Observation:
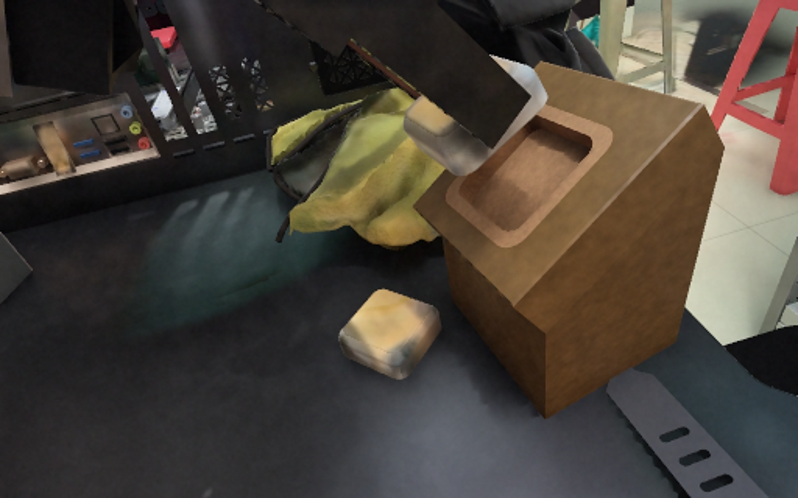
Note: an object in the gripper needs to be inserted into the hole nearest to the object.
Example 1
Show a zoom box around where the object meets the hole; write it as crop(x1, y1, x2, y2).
crop(330, 0, 660, 330)
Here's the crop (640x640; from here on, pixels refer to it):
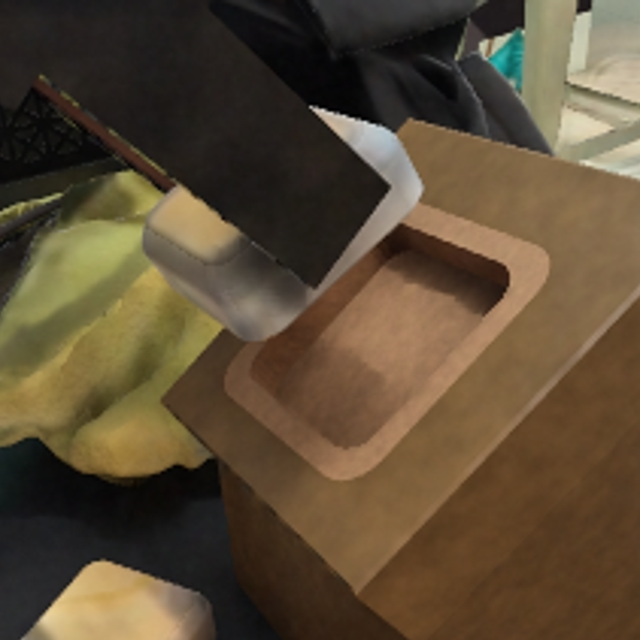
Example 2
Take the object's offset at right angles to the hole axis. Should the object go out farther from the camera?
No
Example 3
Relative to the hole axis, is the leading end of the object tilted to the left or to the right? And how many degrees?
6.6 degrees left
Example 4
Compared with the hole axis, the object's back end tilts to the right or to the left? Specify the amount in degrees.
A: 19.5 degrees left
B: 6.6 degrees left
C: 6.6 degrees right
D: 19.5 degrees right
C
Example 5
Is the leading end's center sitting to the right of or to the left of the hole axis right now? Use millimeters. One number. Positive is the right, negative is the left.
0
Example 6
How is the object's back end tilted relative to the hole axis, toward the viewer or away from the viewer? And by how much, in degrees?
0.7 degrees away
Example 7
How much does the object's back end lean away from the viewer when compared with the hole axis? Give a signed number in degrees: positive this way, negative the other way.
0.7
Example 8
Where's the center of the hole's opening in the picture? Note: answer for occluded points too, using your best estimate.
(367, 327)
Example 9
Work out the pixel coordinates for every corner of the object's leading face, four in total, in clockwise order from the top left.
(164, 285), (314, 145), (439, 190), (260, 356)
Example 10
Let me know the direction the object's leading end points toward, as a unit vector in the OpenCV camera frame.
[0.57, 0.57, 0.59]
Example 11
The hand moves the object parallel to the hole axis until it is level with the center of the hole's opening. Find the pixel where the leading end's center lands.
(363, 324)
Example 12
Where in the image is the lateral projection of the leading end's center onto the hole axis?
(294, 245)
